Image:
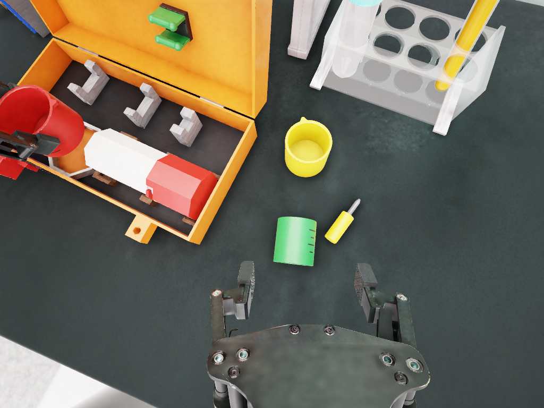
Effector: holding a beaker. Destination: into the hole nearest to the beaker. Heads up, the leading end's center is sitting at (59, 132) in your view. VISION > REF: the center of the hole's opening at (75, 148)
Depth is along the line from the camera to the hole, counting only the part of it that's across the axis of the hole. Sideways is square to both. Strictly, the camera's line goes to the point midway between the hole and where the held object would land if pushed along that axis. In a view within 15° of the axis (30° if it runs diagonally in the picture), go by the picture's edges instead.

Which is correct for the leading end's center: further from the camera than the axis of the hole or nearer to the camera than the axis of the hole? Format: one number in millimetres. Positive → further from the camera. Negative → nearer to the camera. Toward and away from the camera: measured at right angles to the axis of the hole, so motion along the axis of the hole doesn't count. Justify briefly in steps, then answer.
Leading end at (59, 132), hole at (75, 148)
Gap along the axis ≈ 30.9 mm
Pushed straight in, it lands at (80, 145)
Its miss has a component of 2.3 px nearer to the camera
Scale that way ≈ 0.75 px/mm
Offset = 2.3 / 0.75 = 3.1 mm
Final answer: -3.1
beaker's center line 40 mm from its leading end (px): (24, 112)
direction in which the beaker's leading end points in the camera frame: [0.04, 0.20, 0.98]
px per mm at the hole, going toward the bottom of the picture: 0.9
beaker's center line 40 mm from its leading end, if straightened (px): (24, 111)
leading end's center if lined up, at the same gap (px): (53, 135)
